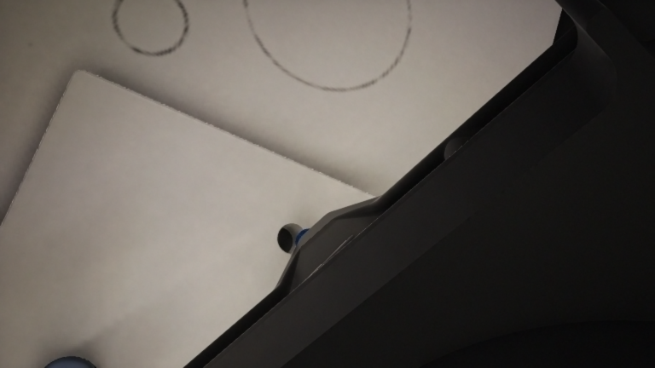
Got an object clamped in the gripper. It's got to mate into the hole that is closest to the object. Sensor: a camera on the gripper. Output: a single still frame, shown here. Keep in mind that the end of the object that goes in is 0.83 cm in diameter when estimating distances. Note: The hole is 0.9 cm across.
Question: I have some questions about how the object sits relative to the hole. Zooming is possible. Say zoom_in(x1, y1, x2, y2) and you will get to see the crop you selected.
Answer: zoom_in(250, 200, 350, 300)
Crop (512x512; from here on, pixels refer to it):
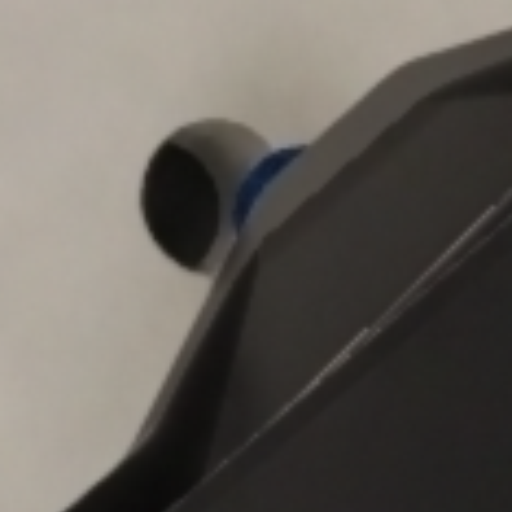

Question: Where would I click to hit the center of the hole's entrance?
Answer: [217, 196]

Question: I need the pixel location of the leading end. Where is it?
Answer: [298, 216]

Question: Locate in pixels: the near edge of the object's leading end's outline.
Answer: [230, 229]

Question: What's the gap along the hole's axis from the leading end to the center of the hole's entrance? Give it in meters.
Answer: 0.0051 m

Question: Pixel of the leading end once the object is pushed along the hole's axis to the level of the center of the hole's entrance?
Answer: [271, 221]

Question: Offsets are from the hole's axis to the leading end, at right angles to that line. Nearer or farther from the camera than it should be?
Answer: farther

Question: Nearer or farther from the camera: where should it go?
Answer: nearer
